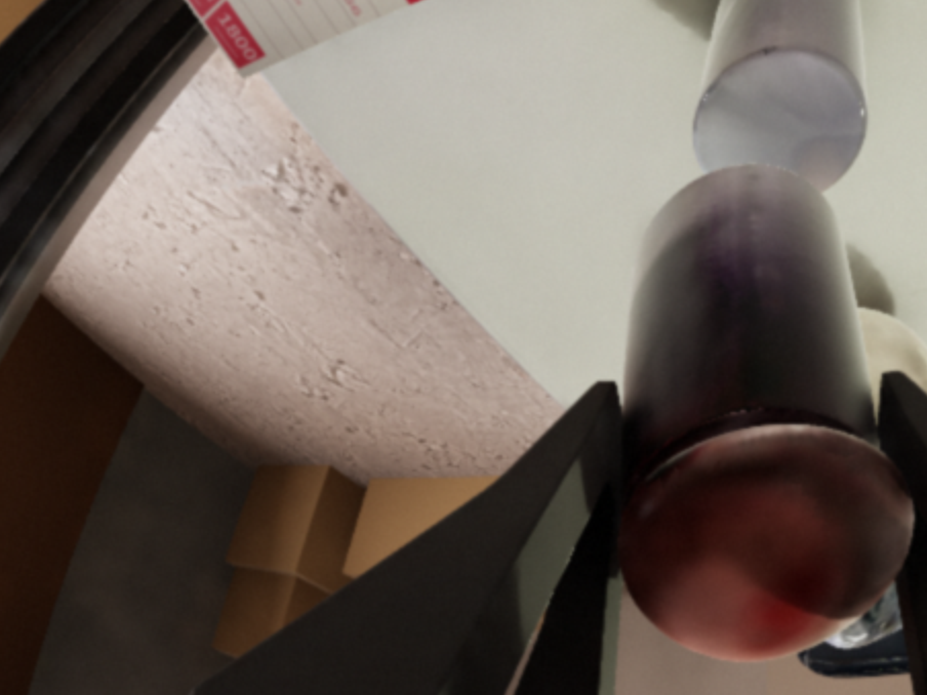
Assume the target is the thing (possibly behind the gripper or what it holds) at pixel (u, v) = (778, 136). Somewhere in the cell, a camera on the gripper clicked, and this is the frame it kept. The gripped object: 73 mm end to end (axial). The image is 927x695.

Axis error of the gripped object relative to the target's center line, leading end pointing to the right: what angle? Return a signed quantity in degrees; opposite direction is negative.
-5.3
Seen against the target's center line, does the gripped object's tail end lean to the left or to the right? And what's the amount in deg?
5.3 degrees right
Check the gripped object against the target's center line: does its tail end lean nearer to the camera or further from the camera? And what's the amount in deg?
18.1 degrees nearer
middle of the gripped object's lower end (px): (736, 279)
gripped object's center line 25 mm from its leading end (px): (741, 363)
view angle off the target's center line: 40.7 degrees
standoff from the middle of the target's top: 43 mm
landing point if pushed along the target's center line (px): (752, 134)
